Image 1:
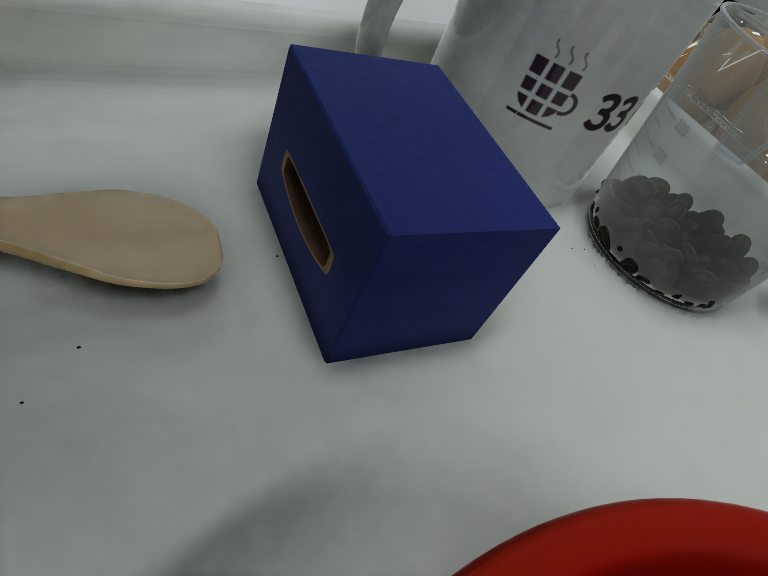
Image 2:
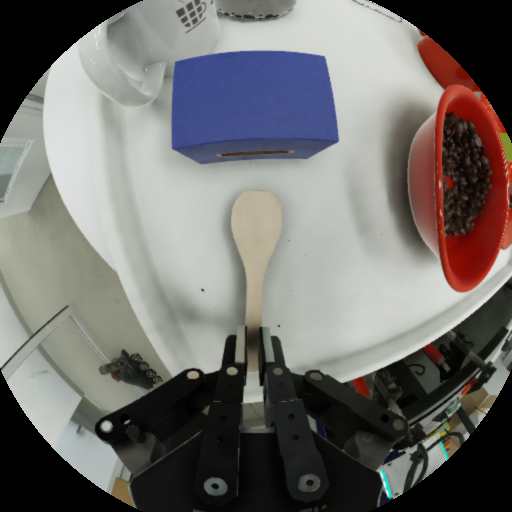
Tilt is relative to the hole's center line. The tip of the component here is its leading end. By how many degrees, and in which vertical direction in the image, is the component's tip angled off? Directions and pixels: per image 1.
9.2° down
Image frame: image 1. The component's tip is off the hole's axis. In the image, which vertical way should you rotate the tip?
Up
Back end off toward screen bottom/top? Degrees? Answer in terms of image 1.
Toward screen top, 9.2°
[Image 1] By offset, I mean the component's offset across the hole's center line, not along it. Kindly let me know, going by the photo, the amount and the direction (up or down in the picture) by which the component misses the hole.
Down, 8 mm
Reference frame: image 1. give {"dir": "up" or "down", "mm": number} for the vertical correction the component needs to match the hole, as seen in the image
{"dir": "up", "mm": 8}
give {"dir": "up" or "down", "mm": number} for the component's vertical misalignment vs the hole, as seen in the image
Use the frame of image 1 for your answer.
{"dir": "down", "mm": 8}
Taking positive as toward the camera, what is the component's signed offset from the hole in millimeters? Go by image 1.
-8 mm
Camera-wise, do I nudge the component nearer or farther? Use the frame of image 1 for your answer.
nearer
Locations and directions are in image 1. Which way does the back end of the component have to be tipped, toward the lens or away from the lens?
Away from the lens
